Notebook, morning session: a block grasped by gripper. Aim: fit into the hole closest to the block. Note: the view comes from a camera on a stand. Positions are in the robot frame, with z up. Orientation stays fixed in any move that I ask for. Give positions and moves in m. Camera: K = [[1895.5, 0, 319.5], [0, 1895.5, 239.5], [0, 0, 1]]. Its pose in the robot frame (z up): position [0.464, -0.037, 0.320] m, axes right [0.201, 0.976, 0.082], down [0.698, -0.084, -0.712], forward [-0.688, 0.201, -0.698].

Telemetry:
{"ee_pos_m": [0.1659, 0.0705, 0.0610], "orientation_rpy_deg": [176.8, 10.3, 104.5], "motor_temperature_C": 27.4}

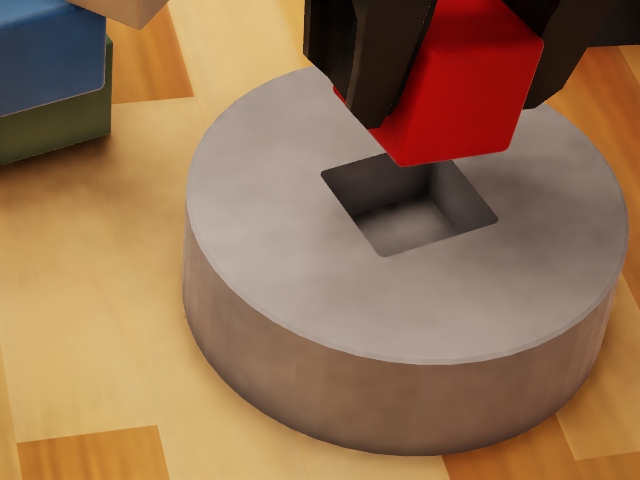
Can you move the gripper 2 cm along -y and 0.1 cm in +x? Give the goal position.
[0.1669, 0.0505, 0.0610]
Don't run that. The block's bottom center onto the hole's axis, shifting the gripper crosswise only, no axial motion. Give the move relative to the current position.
[0.0003, 0.0003, 0.0000]
